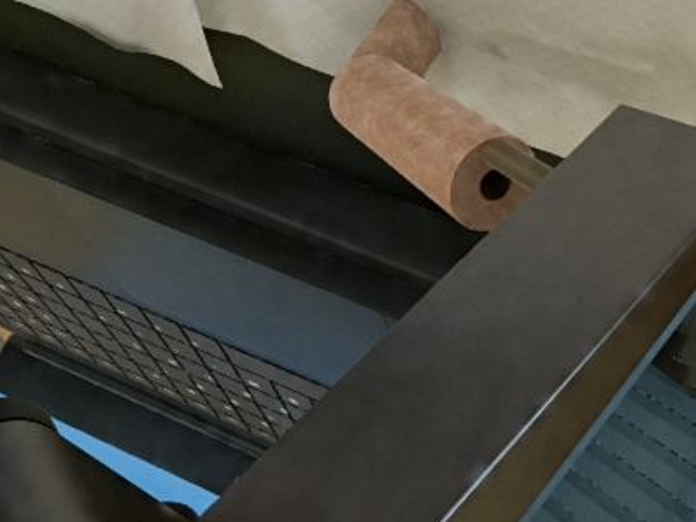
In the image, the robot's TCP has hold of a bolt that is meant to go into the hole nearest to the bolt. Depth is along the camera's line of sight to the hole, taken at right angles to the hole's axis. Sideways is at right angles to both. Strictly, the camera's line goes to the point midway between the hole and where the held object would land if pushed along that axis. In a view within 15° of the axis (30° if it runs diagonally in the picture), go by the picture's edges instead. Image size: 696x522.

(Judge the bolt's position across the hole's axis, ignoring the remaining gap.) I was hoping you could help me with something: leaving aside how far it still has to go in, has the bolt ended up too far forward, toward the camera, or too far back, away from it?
forward
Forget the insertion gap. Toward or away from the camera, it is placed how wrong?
Too much toward the camera
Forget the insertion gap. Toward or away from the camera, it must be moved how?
Away from the camera
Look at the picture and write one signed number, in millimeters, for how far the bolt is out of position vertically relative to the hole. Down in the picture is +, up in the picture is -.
-4 mm
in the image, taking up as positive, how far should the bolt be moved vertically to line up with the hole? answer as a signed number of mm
-4 mm
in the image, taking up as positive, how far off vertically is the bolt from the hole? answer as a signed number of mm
+4 mm
